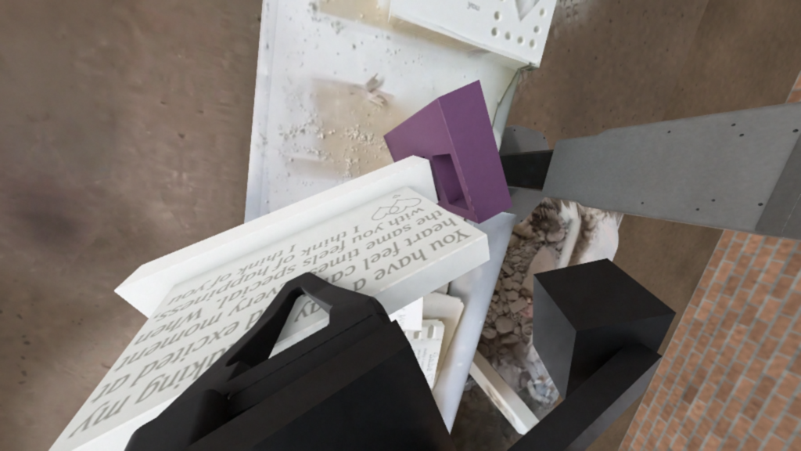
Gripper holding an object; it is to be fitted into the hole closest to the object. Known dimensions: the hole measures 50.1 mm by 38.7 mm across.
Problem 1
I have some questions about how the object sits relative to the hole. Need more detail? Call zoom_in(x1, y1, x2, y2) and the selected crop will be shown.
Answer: zoom_in(290, 100, 490, 300)
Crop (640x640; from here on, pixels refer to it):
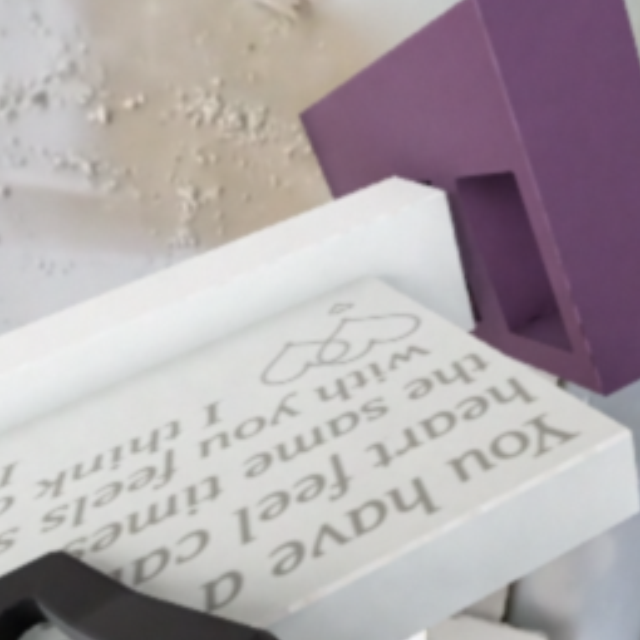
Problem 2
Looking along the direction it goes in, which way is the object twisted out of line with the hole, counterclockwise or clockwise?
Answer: It's twisted 11° clockwise out of line.
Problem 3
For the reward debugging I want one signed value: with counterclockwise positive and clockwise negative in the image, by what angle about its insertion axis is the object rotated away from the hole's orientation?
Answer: -11°
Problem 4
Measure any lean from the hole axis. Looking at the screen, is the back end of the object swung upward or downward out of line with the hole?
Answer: upward
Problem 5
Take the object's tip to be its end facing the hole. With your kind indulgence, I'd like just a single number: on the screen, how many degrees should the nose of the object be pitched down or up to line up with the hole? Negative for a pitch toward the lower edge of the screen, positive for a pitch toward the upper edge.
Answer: +2°
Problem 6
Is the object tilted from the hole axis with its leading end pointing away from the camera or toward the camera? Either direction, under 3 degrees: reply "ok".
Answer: away
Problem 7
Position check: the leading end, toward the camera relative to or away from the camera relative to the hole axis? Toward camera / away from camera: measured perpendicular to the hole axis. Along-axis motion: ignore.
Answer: toward
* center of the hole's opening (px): (436, 251)
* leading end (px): (435, 251)
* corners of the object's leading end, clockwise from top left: (395, 175), (446, 189), (477, 329), (427, 300)
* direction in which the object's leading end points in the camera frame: [0.89, -0.42, 0.21]
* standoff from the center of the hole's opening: 5.8 mm
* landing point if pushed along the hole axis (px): (451, 243)
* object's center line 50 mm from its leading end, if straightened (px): (298, 317)
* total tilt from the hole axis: 5 degrees
